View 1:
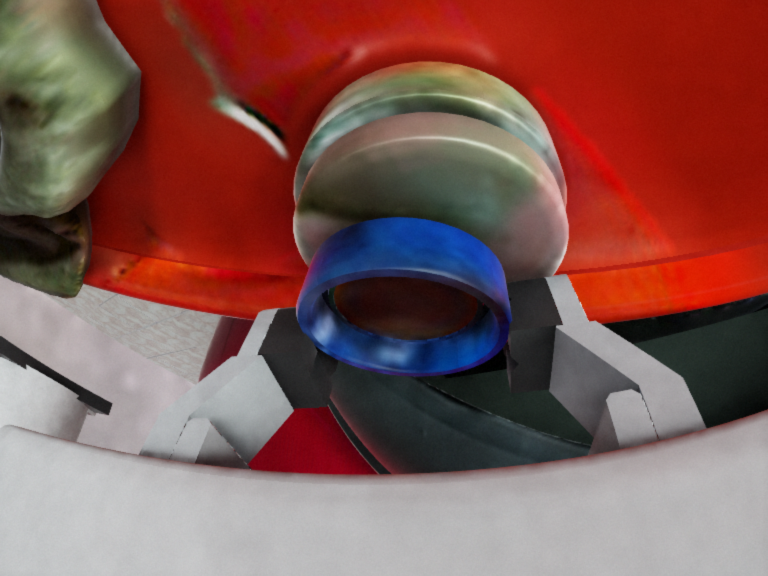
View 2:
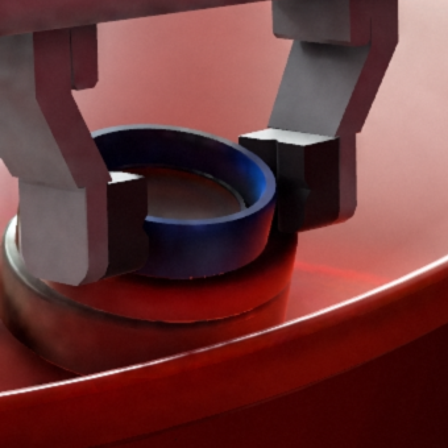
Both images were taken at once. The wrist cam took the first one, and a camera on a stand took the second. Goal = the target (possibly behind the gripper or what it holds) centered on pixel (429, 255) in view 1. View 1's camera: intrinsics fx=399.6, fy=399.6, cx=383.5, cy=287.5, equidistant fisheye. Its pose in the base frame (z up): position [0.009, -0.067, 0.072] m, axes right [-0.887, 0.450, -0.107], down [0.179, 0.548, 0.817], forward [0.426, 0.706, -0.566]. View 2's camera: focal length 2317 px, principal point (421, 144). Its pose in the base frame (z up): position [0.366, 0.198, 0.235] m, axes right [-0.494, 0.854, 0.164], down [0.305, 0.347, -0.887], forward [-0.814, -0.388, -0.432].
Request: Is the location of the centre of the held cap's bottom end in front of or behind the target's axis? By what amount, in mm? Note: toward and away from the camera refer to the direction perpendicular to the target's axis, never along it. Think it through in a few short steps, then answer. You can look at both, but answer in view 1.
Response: View 1: leading end at (407, 283), target at (429, 255)
View 2: leading end at (161, 228), target at (160, 214)
Let g be the gap along the axis, d the offset away from view 1's camera, and s the offset to the right in view 1
s ≈ -4.0 mm
In view 1 it looks 5.9 mm out along the axis: 0.77 g + 0.64 d + 0.02 s = 5.9
In view 2 it looks -2.7 mm out along the axis: 0.88 g - 0.4 d + 0.25 s = -2.7
Solving: g = 1.5 mm, d = 7.5 mm
Answer: 7.5 mm behind
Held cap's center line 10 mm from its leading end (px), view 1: (403, 325)
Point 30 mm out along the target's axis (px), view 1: (420, 407)
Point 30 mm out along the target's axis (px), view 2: (178, 73)
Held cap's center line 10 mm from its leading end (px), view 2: (167, 182)
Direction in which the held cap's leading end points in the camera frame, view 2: [-0.16, 0.89, 0.43]
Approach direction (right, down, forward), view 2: [-0.16, 0.89, 0.43]
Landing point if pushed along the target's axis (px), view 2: (160, 236)
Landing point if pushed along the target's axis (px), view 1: (407, 277)
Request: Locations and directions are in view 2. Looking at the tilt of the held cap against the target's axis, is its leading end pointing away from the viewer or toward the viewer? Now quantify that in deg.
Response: 0 deg
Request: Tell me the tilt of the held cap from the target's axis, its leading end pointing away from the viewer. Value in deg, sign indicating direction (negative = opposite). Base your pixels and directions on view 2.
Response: 0
